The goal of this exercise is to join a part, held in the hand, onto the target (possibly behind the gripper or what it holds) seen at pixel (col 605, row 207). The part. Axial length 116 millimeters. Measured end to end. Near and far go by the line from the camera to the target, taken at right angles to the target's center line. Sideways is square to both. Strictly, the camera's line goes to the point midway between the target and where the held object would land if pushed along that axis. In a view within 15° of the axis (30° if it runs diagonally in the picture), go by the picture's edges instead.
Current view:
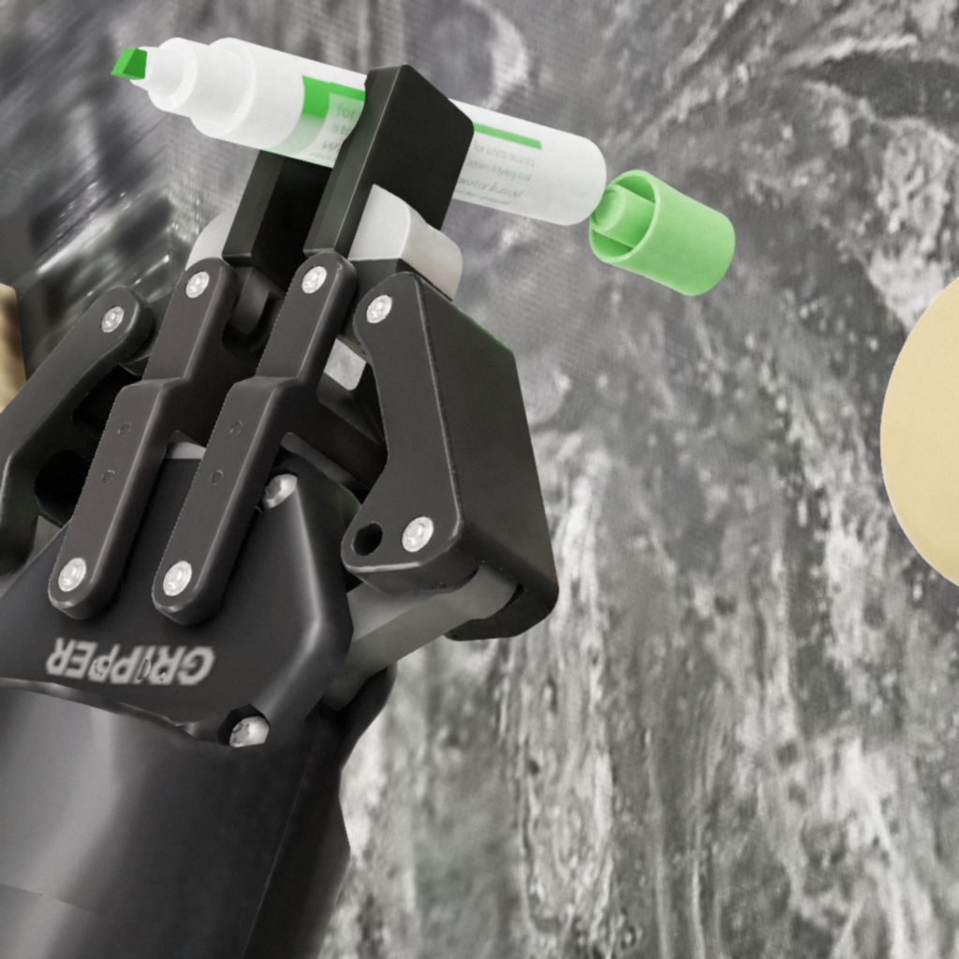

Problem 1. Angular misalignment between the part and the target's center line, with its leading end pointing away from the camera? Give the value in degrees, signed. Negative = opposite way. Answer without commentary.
10
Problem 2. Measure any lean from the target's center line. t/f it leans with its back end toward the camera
true
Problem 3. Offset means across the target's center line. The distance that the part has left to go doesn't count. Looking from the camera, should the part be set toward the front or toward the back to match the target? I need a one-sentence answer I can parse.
It should be set toward the front.
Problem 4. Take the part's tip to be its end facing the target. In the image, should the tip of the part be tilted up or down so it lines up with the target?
down
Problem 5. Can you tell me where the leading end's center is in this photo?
[573, 181]
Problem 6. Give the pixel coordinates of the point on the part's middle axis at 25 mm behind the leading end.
[486, 158]
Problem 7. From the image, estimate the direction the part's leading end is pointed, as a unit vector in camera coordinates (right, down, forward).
[0.66, 0.10, 0.74]
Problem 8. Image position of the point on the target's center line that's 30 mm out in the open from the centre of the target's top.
[489, 153]
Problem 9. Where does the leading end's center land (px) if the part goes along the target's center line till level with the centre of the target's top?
[589, 189]
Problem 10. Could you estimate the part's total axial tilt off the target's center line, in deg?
12
